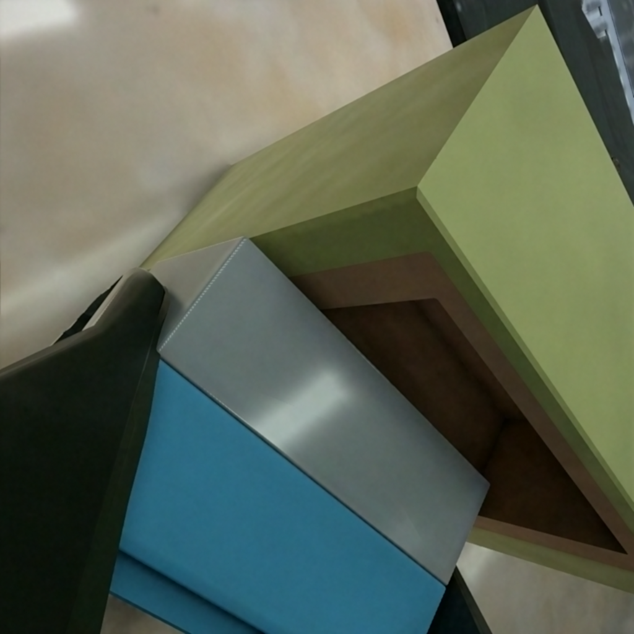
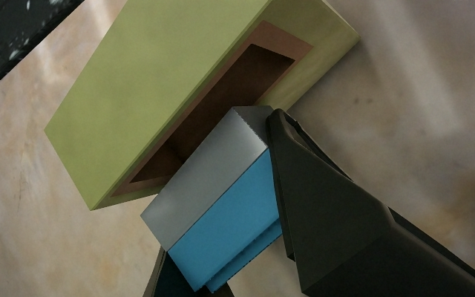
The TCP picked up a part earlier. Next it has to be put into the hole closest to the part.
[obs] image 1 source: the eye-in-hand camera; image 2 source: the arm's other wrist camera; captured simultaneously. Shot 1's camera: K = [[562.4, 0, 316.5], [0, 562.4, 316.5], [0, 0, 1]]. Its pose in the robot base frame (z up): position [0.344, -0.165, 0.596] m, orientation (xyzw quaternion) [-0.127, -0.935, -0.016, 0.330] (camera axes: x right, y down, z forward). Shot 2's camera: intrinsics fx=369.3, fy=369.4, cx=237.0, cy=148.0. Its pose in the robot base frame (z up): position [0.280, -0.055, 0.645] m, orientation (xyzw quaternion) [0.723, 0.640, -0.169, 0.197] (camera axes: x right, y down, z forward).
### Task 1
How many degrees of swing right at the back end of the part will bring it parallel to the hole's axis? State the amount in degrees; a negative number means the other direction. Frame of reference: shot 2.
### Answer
-3
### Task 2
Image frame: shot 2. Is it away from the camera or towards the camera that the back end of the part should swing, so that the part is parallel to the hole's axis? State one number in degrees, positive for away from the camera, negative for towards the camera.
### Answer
-1
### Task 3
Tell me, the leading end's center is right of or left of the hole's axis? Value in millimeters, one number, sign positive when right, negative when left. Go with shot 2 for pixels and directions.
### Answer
-11.4
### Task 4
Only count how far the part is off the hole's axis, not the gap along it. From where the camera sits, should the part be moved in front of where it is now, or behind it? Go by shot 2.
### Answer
in front
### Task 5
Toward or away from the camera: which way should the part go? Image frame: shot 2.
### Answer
Toward the camera
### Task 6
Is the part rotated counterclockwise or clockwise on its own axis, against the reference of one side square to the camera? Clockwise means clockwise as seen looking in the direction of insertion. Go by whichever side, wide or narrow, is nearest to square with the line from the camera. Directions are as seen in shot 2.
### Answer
Counterclockwise
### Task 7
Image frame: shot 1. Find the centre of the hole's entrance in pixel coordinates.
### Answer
(455, 435)
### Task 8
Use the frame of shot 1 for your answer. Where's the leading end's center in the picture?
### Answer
(326, 373)
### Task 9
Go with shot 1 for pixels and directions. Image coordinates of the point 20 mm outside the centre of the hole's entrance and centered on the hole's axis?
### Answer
(406, 540)
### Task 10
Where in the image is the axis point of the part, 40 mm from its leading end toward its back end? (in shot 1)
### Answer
(192, 592)
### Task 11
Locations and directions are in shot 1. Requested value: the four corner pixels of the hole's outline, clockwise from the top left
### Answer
(278, 313), (436, 297), (628, 555), (465, 512)
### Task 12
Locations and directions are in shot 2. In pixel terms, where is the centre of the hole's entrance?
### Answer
(212, 121)
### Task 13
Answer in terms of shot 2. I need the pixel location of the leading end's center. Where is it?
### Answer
(204, 160)
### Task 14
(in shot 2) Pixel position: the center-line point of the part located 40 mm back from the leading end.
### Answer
(266, 236)
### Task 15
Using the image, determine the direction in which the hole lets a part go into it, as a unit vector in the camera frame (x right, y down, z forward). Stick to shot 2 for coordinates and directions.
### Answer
[-0.58, -0.77, 0.27]
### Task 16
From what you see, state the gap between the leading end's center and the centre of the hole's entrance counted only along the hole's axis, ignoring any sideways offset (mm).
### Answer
3.2 mm
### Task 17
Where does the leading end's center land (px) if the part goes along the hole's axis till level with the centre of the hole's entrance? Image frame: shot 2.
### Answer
(200, 154)
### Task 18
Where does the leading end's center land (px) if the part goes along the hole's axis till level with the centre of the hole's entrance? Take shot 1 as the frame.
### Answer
(335, 360)
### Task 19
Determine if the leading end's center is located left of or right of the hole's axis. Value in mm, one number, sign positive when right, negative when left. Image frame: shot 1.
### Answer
-24.7
